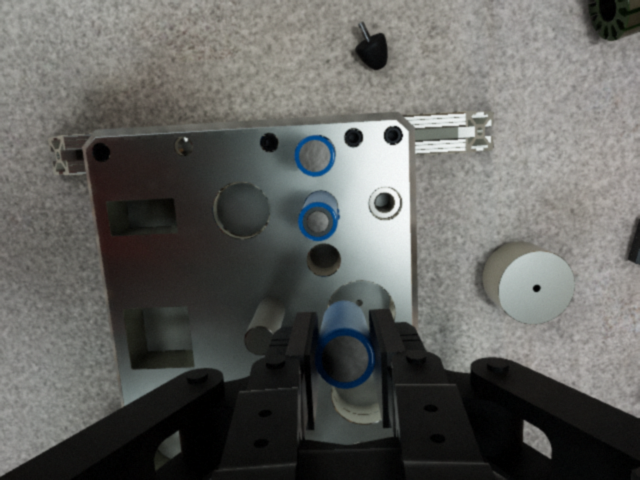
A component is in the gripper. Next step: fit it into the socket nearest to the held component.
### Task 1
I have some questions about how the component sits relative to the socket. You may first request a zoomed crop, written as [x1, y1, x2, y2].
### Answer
[200, 160, 480, 440]
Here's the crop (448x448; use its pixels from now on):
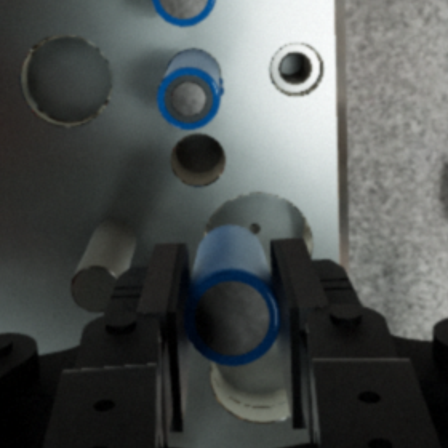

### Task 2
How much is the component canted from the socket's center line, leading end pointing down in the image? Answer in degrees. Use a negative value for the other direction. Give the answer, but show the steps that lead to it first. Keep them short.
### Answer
Leading end at (230, 258)
50 mm back along its center line: (231, 301)
If it were straight, that would be at (237, 347)
The difference has a component of 44.0 px up in the image
At about 4.58 px/mm, that's 44.0 / 4.58 = 9.6 mm
Its tail end leans asin(9.6 / 50) = 11° that way, so its leading end points down in the image
Answer: 11

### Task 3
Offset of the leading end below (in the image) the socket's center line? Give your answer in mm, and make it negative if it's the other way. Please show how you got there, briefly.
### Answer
Leading end at (230, 258), socket at (198, 160)
Gap along the axis ≈ 66.3 mm
Pushed straight in, it lands at (225, 189)
Its miss has a component of 29.4 px down in the image
Scale that way ≈ 2.74 px/mm
Offset = 29.4 / 2.74 = 10.7 mm
Answer: 10.7

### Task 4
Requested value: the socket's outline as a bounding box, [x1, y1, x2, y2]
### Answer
[172, 135, 223, 185]

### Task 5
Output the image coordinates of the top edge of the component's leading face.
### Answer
(230, 224)

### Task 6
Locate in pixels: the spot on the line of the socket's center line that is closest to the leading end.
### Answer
(194, 219)

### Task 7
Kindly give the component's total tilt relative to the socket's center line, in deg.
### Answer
11
